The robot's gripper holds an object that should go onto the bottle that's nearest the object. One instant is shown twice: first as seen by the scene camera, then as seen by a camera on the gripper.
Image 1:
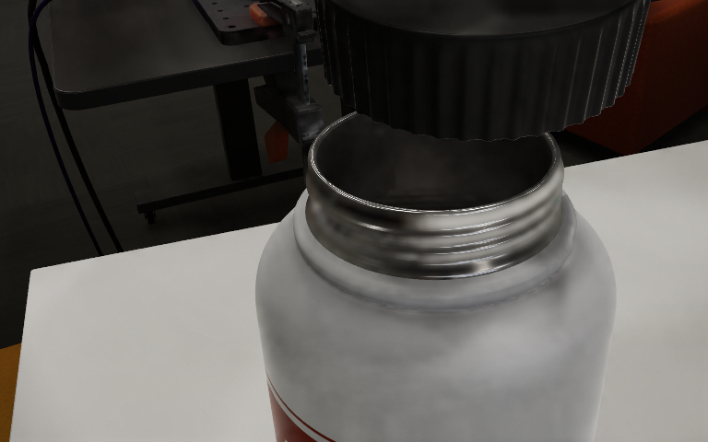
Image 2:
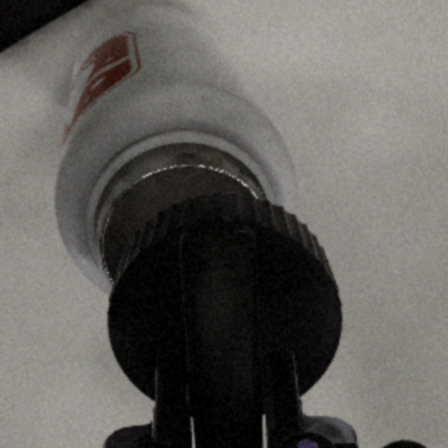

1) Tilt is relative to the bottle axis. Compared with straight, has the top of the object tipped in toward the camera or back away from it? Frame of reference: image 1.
It has tipped 7 degrees in toward the camera.

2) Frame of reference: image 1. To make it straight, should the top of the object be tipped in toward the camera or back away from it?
It should be tipped 7 degrees back away from the camera.

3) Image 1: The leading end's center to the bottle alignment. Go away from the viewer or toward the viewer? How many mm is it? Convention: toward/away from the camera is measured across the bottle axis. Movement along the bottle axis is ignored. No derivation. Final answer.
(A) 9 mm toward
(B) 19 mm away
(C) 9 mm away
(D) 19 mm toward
A

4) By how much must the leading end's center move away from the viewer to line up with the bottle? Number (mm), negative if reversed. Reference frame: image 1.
-9

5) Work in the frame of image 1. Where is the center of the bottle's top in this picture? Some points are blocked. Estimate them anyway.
[432, 146]

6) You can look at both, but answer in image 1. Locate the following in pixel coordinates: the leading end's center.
[474, 58]

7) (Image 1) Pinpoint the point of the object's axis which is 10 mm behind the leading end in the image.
[476, 16]

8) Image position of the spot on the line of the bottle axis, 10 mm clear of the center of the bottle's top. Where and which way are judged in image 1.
[432, 106]

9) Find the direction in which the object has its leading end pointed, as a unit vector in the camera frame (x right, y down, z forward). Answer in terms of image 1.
[0.06, 0.77, 0.64]

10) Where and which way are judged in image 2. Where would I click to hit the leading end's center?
[224, 291]

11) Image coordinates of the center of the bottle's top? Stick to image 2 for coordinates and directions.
[186, 246]

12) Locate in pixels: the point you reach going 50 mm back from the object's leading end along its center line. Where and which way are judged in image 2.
[226, 387]

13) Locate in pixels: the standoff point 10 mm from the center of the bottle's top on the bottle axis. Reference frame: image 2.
[189, 259]

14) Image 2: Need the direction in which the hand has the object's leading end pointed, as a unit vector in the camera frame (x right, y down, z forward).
[0.00, -0.51, 0.86]

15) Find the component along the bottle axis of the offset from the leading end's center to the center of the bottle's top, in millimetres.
18 mm

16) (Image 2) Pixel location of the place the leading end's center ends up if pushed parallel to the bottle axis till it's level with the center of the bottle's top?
[216, 265]

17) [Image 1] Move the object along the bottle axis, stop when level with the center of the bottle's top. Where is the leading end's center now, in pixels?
[471, 130]
